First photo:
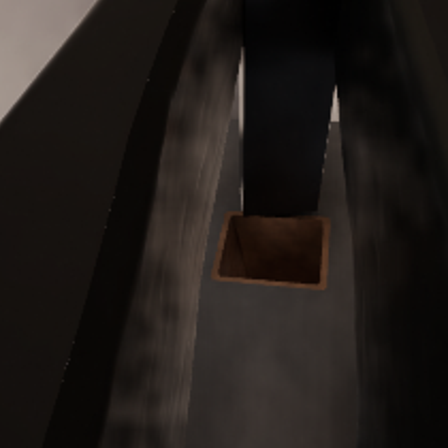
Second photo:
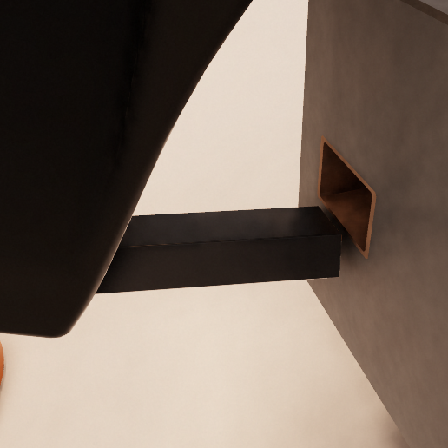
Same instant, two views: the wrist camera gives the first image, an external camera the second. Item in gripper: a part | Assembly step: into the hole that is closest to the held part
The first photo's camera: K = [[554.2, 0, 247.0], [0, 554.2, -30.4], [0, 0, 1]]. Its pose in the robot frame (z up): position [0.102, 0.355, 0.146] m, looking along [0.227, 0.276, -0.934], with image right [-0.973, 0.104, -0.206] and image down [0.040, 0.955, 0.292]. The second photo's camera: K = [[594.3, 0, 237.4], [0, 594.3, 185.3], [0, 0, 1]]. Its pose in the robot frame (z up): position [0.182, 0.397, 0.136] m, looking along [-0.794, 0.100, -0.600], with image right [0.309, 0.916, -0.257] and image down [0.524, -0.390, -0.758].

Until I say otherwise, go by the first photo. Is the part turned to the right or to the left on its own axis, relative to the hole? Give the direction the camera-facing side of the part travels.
Right

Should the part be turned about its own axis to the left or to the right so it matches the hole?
Left

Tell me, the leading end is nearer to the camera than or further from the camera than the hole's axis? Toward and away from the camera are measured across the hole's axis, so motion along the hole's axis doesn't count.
Further

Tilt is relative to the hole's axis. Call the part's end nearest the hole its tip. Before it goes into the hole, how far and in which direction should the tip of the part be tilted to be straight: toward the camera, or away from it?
6.0° toward the camera

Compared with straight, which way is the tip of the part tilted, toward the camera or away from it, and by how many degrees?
Away from the camera, 6.0°

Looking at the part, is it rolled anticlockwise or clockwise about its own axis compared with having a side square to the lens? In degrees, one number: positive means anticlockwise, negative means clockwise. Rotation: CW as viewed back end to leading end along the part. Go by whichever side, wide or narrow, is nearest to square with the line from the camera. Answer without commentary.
11.3

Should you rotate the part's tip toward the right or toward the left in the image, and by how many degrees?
Toward the right, 8.4°

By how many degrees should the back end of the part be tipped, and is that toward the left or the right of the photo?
8.4°, toward the left.

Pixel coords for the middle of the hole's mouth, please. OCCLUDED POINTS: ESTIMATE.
(272, 247)

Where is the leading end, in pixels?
(277, 194)

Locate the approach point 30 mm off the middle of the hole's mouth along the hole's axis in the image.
(240, 104)

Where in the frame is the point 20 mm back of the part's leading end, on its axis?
(283, 113)

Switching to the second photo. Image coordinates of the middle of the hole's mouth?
(343, 194)

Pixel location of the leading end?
(329, 239)

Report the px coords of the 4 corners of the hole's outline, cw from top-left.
(323, 140), (372, 193), (364, 253), (319, 195)

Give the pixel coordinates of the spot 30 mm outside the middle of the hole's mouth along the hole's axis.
(140, 236)

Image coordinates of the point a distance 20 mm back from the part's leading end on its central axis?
(199, 247)

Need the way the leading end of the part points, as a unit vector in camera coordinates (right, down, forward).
[0.99, -0.05, 0.14]

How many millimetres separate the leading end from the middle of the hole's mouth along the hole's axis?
1.7 mm

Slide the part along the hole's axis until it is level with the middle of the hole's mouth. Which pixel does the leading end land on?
(339, 237)

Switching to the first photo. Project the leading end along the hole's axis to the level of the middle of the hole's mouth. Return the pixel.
(278, 201)

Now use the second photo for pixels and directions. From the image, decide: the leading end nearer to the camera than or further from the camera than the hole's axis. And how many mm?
5.2 mm further
